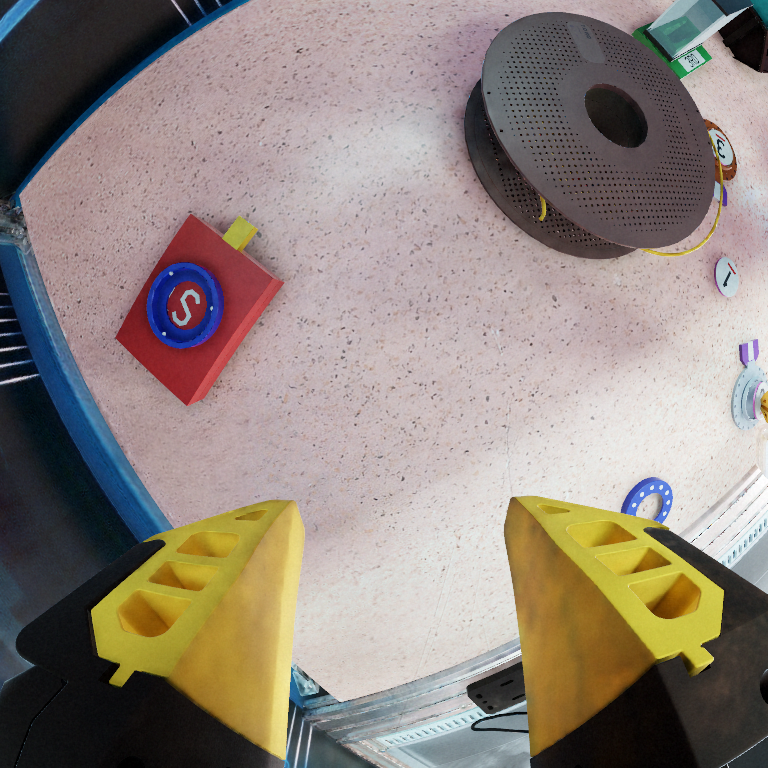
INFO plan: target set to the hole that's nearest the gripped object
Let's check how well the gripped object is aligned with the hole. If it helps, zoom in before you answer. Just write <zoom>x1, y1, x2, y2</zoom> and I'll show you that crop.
<zoom>668, 320, 768, 420</zoom>
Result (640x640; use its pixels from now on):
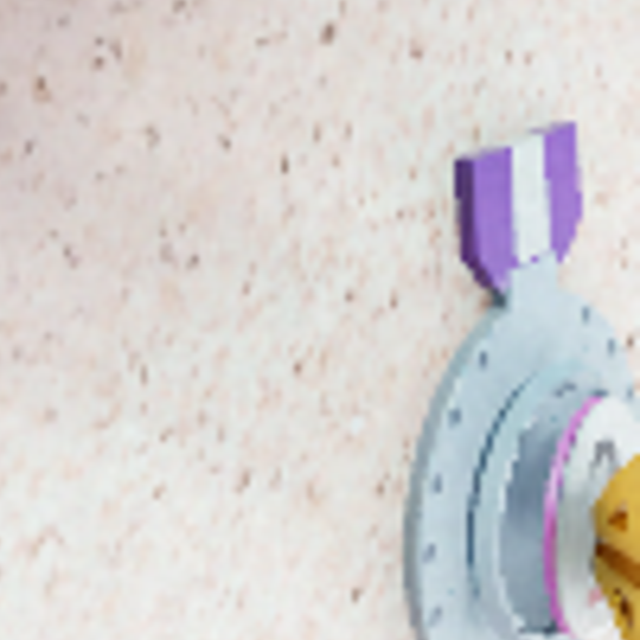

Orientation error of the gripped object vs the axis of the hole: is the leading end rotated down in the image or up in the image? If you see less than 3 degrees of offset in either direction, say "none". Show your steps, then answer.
Leading end at [587, 516]
10 mm back along its center line: [634, 523]
If it were straight, that would be at [629, 528]
The difference has a component of 6.5 px up in the image
At about 6.13 px/mm, that's 6.5 / 6.13 = 1.1 mm
Its tail end leans asin(1.1 / 10) = 6° that way, so its leading end points down in the image
So: down

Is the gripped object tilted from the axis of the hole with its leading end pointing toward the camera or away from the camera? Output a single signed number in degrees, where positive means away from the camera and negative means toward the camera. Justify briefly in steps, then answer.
If it were straight, the gripped object would be seen about 56° from end-on
It's seen about 65° from end-on
Its tail end leans 65 - 56 = 9° away from the camera, so its leading end points toward the camera
So: -9

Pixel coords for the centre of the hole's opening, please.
[568, 510]

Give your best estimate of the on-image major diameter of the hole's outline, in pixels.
251 px

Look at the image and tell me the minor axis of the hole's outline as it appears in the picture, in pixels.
121 px

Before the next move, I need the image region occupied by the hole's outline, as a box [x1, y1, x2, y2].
[501, 385, 630, 633]

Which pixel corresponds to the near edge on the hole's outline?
[506, 493]

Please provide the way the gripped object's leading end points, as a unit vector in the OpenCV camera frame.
[-0.16, -0.08, 0.98]

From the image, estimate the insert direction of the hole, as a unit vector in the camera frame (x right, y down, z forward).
[0.01, -0.16, 0.99]
